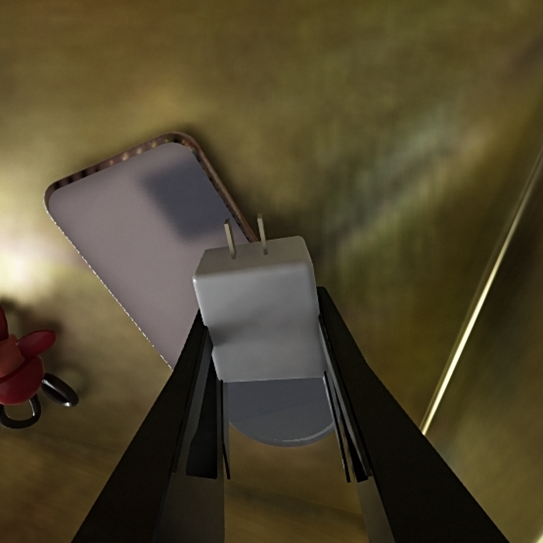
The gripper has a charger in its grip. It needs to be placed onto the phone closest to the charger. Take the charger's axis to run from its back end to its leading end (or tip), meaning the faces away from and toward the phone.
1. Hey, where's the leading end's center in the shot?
(260, 291)

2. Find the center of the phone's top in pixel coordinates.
(191, 296)

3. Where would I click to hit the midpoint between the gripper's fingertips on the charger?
(261, 302)

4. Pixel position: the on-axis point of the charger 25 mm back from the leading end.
(261, 329)

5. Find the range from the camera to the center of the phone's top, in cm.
14.9 cm

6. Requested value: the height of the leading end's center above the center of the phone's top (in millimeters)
2.1 mm

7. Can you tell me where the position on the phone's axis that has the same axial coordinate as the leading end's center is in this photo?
(190, 299)

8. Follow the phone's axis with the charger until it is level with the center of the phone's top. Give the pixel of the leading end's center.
(261, 289)

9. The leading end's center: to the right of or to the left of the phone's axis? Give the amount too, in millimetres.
right, 29.6 mm

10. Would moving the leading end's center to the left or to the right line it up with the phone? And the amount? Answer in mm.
left, 29.6 mm

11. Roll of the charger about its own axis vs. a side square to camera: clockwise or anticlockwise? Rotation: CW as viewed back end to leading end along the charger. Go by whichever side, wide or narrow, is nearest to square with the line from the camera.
anticlockwise

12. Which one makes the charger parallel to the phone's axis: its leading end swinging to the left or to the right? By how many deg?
right, 1 deg

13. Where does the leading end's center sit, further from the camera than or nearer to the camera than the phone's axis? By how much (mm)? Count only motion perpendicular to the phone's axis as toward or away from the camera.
nearer, 12.3 mm

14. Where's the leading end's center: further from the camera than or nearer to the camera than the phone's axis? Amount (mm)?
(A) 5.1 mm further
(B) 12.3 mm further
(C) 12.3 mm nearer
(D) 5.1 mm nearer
C

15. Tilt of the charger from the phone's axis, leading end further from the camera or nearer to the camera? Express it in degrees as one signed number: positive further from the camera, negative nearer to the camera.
0

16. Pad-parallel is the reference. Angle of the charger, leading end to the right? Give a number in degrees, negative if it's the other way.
0
